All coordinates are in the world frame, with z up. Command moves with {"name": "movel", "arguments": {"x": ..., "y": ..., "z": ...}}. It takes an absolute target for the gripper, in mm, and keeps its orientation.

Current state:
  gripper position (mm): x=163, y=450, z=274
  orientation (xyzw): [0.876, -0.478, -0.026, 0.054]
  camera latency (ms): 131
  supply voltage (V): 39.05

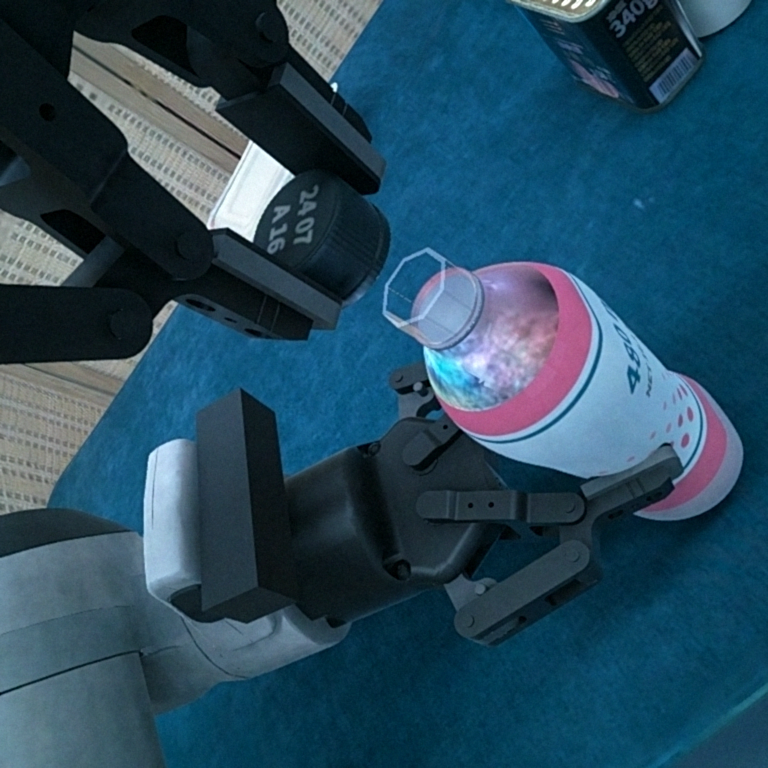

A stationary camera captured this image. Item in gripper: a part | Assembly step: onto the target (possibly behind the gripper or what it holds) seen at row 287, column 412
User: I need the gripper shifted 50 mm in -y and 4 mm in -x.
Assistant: {"name": "movel", "arguments": {"x": 159, "y": 400, "z": 274}}
